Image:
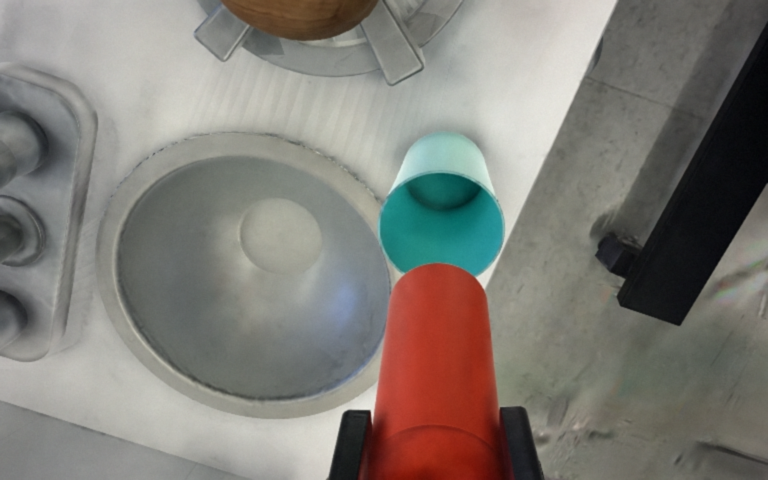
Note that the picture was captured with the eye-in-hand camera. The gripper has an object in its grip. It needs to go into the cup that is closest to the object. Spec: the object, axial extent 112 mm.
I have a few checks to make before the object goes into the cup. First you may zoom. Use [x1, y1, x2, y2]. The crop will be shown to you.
[190, 40, 630, 480]
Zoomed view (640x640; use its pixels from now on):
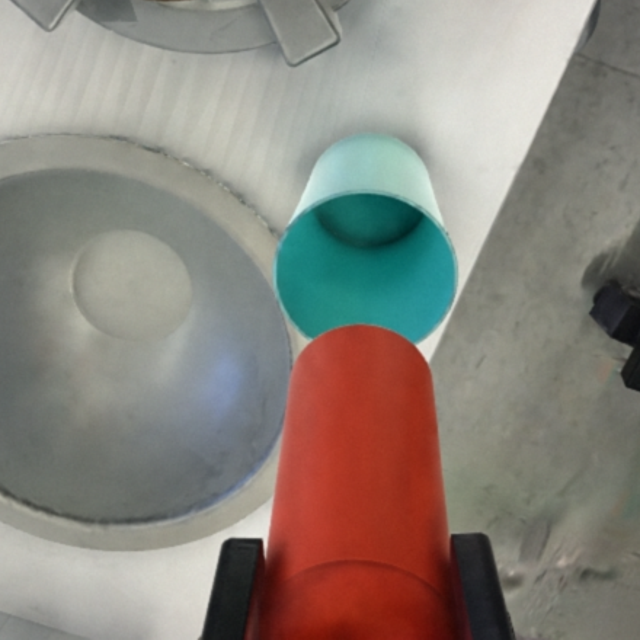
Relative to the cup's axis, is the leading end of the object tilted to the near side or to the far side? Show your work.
If it were straight, the object would be seen about 30° from end-on
It's seen about 32° from end-on
Its tail end leans 32 - 30 = 2° to the far side, so its leading end points to the near side
Answer: near side
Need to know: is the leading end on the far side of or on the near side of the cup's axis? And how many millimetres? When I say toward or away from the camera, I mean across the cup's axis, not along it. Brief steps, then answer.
Leading end at [361, 383], cup at [364, 277]
Gap along the axis ≈ 32.7 mm
Pushed straight in, it lands at [364, 322]
Its miss has a component of 45.2 px to the far side
Scale that way ≈ 3.39 px/mm
Offset = 45.2 / 3.39 = 13.3 mm
Answer: far side, 13.3 mm
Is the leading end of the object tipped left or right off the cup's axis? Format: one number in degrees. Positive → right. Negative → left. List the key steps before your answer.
Leading end at [361, 383]
50 mm back along its center line: [359, 515]
If it were straight, that would be at [354, 510]
The difference has a component of 4.8 px right
At about 5.05 px/mm, that's 4.8 / 5.05 = 1.0 mm
Its tail end leans asin(1.0 / 50) = 1° that way, so its leading end points left
Answer: -1
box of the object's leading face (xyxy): [290, 321, 432, 442]
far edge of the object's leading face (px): [357, 442]
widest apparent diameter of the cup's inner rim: 178 px
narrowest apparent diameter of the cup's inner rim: 161 px
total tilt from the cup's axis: 2 degrees
